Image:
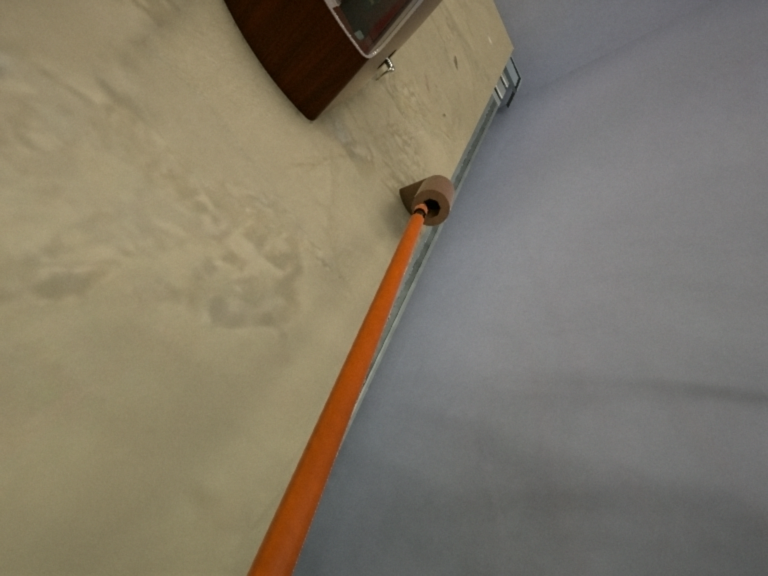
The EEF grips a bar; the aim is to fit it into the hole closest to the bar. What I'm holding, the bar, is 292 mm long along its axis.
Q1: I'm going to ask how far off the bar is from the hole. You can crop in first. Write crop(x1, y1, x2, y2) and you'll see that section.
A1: crop(390, 150, 490, 250)
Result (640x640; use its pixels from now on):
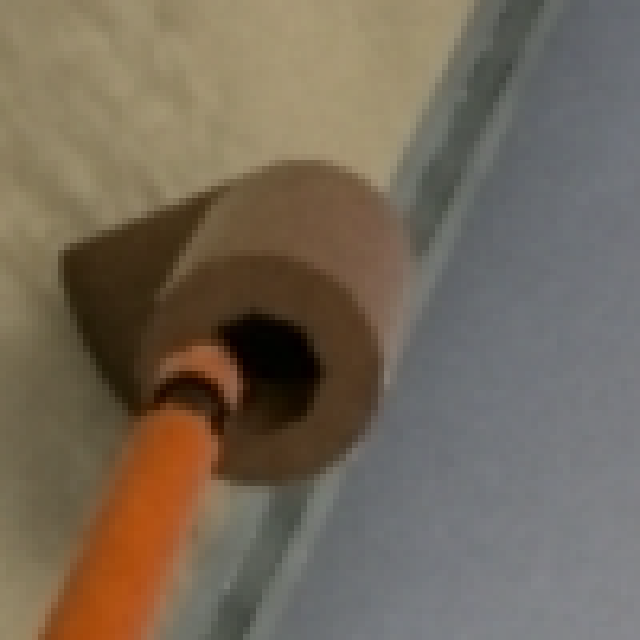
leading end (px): (209, 360)
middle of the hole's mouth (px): (258, 374)
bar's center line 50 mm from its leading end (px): (128, 557)
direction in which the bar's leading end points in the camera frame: [0.25, -0.57, 0.78]
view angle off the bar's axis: 23 deg
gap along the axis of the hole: 11 mm
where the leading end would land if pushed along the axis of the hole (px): (225, 328)
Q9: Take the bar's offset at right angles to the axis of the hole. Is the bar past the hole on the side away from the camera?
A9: No
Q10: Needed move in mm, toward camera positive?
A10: -4 mm
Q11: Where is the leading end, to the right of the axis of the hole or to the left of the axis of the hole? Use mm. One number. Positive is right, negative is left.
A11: -6
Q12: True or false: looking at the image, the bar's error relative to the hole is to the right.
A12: False
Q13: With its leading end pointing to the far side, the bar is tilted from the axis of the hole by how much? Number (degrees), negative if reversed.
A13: -1
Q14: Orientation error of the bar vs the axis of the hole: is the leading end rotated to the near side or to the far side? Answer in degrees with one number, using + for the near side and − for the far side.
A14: +1
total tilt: 2 deg
